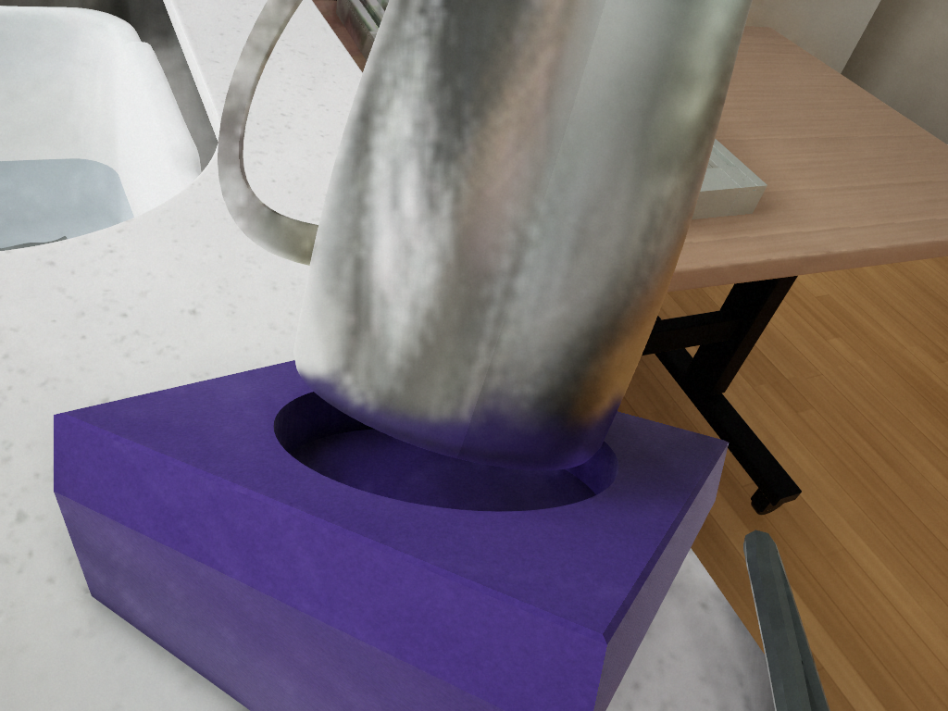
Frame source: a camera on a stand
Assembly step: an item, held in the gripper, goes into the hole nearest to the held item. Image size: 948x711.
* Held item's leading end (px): (446, 400)
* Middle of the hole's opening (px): (448, 433)
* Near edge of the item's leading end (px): (437, 459)
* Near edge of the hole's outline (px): (439, 507)
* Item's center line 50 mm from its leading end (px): (507, 209)
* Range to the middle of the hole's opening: 18.1 cm
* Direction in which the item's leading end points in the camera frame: [-0.30, 0.93, 0.24]
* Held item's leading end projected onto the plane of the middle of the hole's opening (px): (443, 424)
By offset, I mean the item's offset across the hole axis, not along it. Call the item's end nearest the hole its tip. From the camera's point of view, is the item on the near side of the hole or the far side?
The far side.
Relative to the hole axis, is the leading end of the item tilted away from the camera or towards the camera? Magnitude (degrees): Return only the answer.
0°
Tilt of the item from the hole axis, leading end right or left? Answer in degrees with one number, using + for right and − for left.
-9
